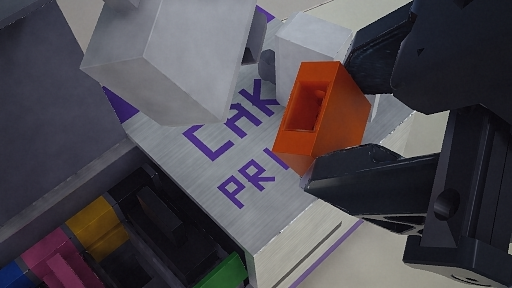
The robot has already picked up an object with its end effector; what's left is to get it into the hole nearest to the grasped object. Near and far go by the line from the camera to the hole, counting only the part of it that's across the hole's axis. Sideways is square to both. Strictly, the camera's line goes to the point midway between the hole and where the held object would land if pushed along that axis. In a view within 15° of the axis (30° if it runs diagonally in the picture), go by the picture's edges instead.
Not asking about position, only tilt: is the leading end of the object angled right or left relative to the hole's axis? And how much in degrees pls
1° left
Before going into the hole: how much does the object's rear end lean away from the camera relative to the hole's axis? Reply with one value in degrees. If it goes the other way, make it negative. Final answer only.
0
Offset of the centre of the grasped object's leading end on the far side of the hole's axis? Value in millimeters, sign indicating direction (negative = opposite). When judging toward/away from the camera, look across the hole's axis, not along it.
+2
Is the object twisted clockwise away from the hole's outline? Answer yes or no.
No
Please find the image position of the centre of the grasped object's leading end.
(255, 47)
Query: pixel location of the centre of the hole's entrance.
(306, 105)
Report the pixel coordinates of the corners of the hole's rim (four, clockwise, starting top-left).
(299, 82), (328, 82), (313, 130), (284, 128)
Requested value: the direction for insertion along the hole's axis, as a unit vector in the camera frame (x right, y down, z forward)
[0.52, 0.42, 0.74]
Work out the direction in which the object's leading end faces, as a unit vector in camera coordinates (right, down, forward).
[0.52, 0.43, 0.74]
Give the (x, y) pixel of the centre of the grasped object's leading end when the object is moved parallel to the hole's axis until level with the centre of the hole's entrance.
(304, 99)
